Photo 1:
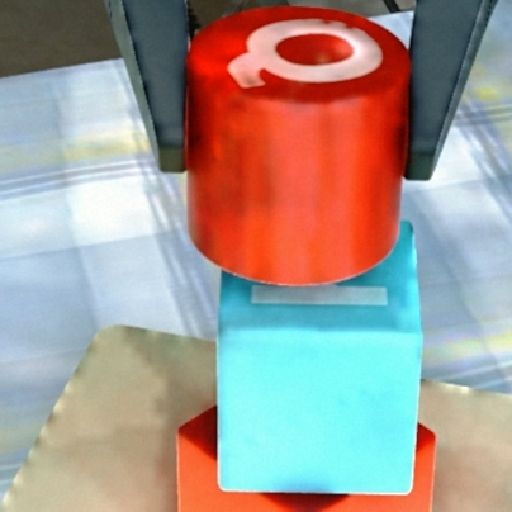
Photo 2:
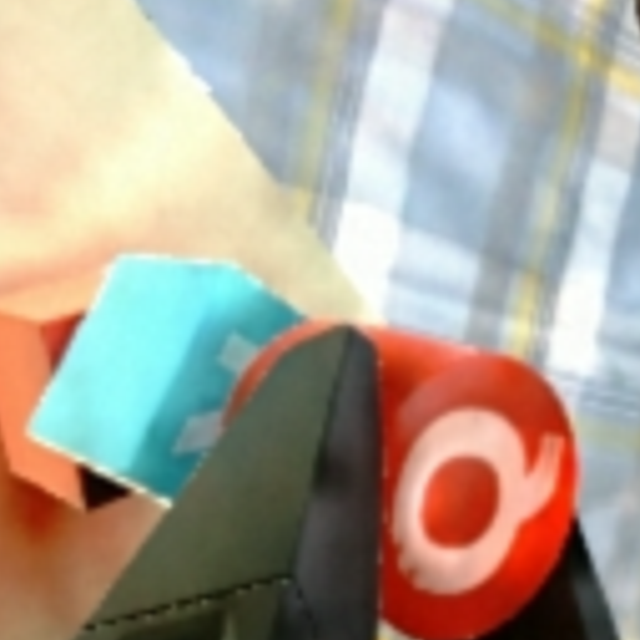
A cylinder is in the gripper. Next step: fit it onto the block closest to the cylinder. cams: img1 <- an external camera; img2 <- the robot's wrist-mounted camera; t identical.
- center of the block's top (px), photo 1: (318, 273)
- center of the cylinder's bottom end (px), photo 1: (292, 229)
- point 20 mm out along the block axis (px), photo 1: (322, 158)
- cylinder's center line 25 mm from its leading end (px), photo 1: (298, 74)
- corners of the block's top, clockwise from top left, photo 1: (222, 214), (413, 217), (424, 338), (215, 334)
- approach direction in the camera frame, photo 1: [0.01, 0.82, 0.57]
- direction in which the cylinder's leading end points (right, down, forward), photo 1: [-0.01, 0.85, 0.52]
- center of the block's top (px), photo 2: (261, 417)
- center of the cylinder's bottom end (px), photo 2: (321, 440)
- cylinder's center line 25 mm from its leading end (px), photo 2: (455, 493)
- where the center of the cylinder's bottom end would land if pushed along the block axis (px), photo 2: (284, 429)
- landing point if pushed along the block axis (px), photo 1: (291, 273)
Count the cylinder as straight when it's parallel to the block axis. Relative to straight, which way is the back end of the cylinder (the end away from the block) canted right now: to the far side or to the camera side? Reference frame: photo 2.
Camera side
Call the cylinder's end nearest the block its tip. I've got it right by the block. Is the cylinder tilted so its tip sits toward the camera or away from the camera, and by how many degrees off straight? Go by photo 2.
Tip away from the camera, 2°
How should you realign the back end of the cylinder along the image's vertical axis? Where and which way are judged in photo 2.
Tilt it up
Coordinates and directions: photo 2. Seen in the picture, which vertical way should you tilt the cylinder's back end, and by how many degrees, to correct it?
Up, 3°
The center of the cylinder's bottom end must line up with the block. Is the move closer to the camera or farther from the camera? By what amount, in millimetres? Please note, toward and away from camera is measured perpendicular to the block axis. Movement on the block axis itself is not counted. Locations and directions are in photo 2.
closer, 4.0 mm
